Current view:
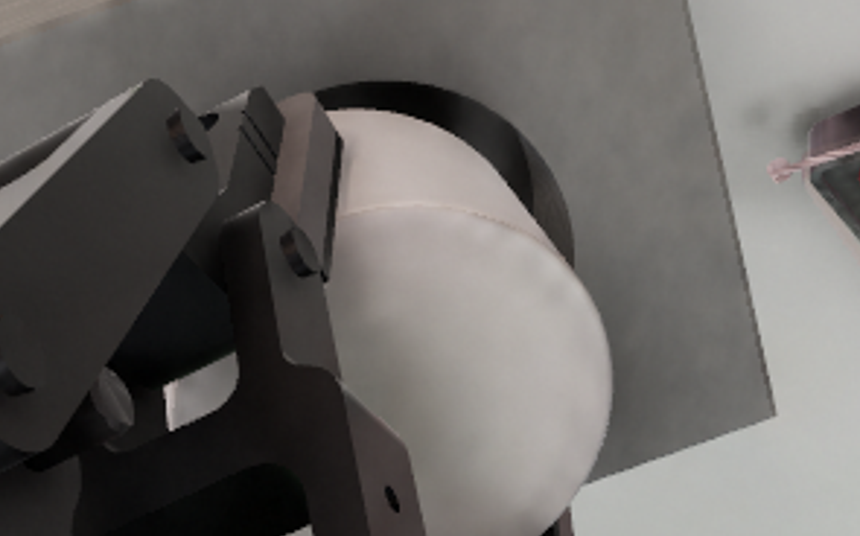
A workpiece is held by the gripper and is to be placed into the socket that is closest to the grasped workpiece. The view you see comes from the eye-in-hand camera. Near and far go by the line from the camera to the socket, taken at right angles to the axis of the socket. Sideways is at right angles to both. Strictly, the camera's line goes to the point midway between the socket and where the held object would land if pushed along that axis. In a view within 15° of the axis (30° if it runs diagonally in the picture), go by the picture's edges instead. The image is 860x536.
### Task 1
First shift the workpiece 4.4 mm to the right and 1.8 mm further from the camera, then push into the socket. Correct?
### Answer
Yes. It's already straight, so go ahead.
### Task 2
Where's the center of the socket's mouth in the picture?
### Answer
(374, 280)
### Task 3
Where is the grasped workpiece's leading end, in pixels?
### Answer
(345, 291)
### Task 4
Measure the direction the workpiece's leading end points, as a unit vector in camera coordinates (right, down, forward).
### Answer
[-0.18, -0.40, 0.90]
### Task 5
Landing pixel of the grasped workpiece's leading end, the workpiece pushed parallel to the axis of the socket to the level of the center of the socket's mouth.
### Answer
(341, 282)
